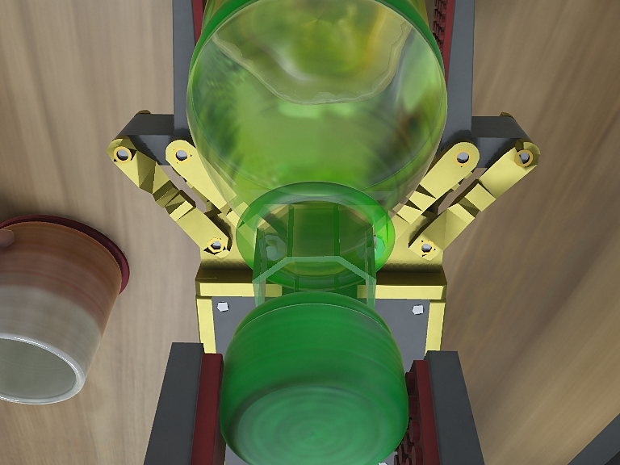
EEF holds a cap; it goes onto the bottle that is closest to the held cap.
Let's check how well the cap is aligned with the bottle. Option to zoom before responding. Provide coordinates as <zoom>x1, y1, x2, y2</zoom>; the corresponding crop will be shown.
<zoom>160, 115, 510, 465</zoom>
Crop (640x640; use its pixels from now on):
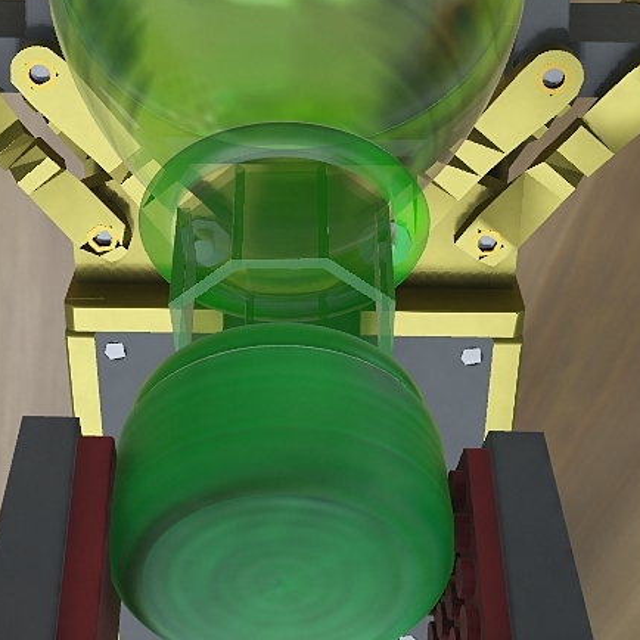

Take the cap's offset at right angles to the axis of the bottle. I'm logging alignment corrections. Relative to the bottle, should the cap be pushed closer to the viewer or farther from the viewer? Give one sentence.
It should be pushed farther from the viewer.

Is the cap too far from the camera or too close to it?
Too close to the camera, by 2.2 mm.

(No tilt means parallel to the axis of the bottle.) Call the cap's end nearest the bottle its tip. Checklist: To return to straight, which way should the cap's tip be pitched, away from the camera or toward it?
The tip should be pitched 10° toward the camera.

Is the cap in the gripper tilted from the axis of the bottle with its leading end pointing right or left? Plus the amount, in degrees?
1° left
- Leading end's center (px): [279, 430]
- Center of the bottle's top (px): [283, 331]
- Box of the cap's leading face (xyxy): [129, 319, 427, 526]
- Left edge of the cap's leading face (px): [129, 430]
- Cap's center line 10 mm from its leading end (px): [280, 515]
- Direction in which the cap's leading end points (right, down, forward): [-0.01, -0.60, 0.80]
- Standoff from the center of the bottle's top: 13.4 mm
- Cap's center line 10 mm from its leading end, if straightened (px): [277, 527]
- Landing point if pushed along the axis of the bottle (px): [280, 318]
